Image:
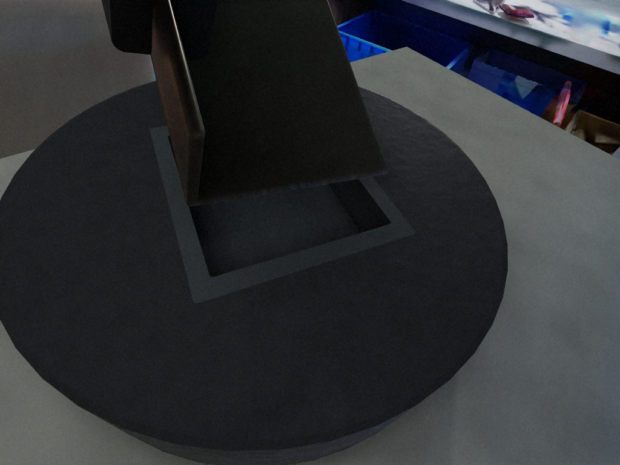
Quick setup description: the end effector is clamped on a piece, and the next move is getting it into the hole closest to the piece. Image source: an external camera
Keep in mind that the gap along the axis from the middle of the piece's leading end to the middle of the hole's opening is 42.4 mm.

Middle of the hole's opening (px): (271, 176)
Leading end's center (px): (266, 82)
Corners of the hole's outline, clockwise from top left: (167, 135), (309, 113), (391, 223), (210, 277)
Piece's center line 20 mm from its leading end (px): (281, 37)
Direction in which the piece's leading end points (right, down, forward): [-0.34, 0.26, 0.90]
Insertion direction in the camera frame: [-0.10, 0.63, 0.77]
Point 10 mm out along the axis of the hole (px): (271, 158)
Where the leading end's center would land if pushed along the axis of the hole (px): (266, 176)
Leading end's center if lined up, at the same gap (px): (272, 83)
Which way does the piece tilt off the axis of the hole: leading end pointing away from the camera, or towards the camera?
Away
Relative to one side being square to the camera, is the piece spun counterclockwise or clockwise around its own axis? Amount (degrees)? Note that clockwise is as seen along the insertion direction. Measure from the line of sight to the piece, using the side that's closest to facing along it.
31° counterclockwise
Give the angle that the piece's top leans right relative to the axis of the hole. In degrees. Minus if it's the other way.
13
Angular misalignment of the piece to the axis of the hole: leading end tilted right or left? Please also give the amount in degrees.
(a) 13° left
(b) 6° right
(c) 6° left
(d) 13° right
a
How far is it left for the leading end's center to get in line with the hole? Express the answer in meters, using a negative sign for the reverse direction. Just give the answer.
-0.0022
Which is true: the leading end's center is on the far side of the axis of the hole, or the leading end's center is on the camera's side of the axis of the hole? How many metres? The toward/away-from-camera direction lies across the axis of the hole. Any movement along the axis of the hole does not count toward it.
0.0001 m to the camera's side
